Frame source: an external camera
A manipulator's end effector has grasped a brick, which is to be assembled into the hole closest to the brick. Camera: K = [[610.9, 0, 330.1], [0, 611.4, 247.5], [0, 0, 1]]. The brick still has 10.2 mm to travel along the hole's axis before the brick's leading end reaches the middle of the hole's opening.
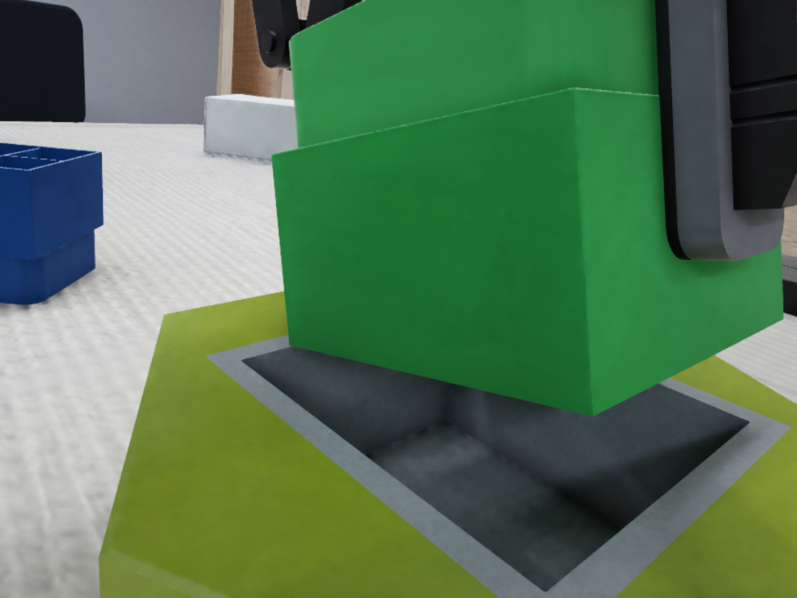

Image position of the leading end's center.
(523, 332)
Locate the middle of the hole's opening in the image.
(487, 390)
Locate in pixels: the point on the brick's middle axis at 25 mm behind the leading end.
(514, 197)
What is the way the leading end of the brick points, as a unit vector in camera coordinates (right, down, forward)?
[0.08, 0.99, 0.07]
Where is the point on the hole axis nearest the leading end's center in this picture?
(495, 338)
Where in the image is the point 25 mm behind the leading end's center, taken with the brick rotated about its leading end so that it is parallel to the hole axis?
(546, 199)
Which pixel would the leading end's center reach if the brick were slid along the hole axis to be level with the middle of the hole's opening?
(514, 382)
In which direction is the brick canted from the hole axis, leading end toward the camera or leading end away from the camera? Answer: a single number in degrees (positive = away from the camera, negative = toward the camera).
-9
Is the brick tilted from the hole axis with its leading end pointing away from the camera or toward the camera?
toward
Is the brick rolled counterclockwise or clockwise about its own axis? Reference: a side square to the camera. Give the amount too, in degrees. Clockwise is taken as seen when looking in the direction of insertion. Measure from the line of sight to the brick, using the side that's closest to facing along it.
36° clockwise
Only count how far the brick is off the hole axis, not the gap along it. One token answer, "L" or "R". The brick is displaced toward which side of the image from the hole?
R
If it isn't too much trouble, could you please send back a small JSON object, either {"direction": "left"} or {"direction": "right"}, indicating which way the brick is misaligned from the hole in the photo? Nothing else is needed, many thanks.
{"direction": "right"}
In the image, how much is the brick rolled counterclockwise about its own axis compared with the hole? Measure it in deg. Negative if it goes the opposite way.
-1
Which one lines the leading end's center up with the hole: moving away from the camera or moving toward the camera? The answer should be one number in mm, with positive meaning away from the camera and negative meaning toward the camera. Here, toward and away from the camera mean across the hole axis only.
-6
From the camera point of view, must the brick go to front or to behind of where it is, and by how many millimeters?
To front, 6 mm
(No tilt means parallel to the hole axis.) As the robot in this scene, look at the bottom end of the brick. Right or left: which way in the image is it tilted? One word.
right
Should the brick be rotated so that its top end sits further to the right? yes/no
yes
